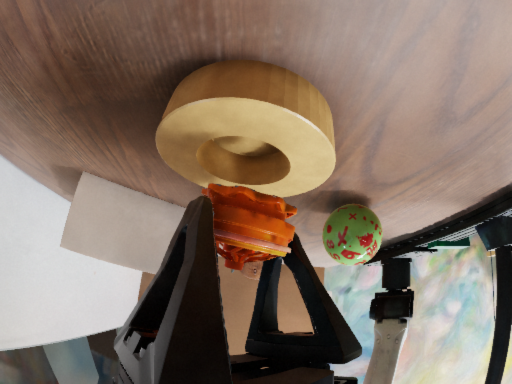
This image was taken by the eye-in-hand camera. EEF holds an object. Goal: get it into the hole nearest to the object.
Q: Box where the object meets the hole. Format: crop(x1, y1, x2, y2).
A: crop(140, 100, 360, 320)
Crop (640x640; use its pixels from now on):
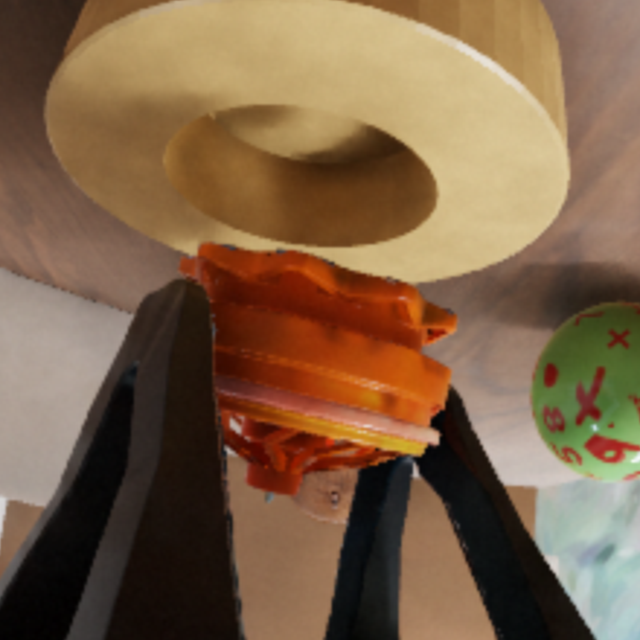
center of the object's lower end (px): (318, 291)
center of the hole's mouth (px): (299, 188)
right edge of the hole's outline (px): (434, 209)
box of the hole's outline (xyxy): [164, 105, 437, 247]
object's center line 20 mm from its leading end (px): (291, 401)
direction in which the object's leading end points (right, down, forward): [0.22, -0.94, 0.25]
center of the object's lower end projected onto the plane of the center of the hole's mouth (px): (333, 184)
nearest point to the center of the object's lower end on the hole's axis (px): (282, 292)

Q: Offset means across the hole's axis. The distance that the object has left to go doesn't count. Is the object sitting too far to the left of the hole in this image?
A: No

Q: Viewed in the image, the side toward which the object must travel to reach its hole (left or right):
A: Left

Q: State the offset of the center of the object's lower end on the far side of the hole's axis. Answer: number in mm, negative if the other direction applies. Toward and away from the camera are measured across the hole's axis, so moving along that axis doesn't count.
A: -4

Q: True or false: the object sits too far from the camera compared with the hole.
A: False

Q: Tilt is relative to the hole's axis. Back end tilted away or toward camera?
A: away

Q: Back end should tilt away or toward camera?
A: toward

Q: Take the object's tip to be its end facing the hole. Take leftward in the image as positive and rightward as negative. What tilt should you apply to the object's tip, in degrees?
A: 5°

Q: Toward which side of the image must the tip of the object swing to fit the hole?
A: Left
